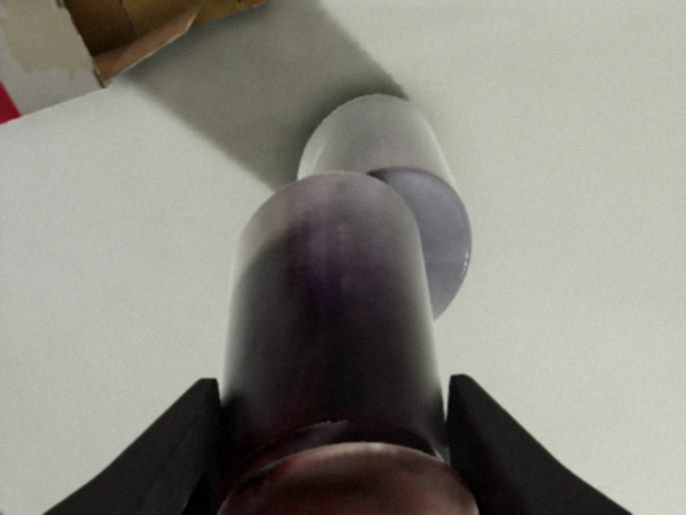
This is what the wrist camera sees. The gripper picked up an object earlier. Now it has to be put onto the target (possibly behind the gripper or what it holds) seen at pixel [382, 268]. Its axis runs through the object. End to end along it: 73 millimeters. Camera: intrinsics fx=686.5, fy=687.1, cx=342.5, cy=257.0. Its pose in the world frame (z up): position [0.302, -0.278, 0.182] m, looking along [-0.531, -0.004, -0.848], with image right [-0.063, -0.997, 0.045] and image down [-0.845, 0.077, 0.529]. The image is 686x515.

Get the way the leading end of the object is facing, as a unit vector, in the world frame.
[0.08, -0.01, -1.00]

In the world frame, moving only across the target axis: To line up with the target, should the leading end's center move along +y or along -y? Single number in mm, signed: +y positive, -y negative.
-12.7

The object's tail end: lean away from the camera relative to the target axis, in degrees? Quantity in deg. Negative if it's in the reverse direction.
5

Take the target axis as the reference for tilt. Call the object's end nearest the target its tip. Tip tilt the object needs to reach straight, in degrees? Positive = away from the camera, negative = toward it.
+5°

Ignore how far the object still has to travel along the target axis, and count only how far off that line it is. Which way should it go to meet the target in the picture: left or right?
Right

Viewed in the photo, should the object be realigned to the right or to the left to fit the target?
Right

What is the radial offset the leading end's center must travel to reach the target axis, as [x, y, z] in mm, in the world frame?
[-3.5, -12.7, 0.0]

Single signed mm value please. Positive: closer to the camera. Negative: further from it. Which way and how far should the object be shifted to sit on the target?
-4.0

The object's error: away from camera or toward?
Toward the camera.

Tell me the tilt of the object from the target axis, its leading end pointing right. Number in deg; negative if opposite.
1

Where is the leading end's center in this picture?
(325, 269)

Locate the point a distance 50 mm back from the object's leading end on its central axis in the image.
(331, 463)

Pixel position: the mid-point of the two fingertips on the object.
(334, 404)

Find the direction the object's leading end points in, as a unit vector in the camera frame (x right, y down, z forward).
[-0.04, -0.60, 0.80]

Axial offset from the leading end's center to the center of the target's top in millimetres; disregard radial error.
4.1 mm

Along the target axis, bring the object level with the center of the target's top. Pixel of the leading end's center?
(324, 259)
